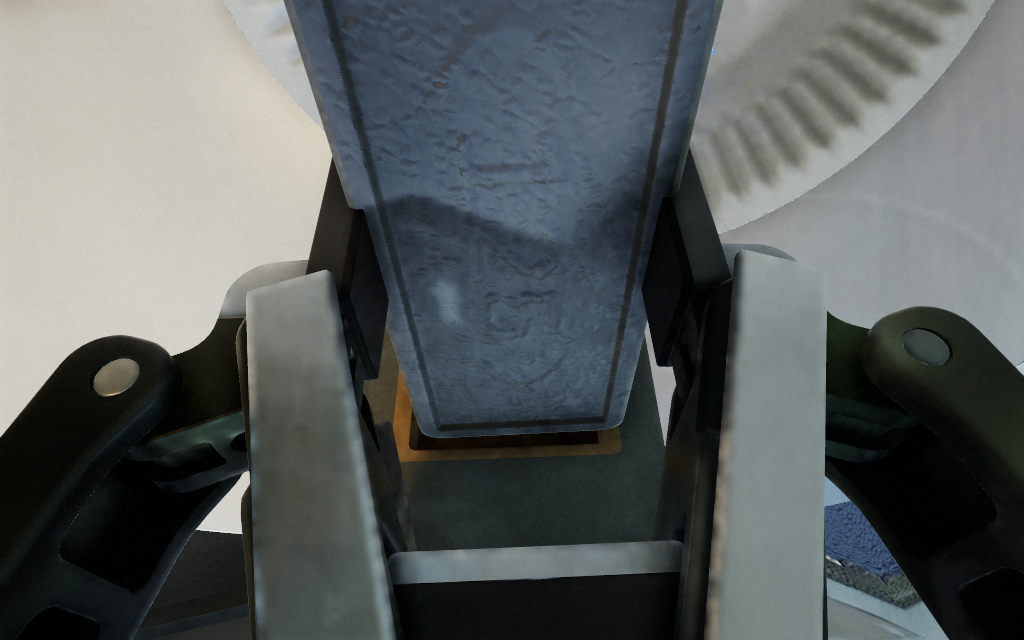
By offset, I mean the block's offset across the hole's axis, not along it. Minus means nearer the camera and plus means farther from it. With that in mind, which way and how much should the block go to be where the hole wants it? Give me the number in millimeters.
+1.9 mm

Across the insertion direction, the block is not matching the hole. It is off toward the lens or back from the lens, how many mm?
Toward the lens, 1.9 mm.

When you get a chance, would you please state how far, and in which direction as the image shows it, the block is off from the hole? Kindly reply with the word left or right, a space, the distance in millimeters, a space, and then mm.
right 4.2 mm

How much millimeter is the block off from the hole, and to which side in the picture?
4.2 mm to the right
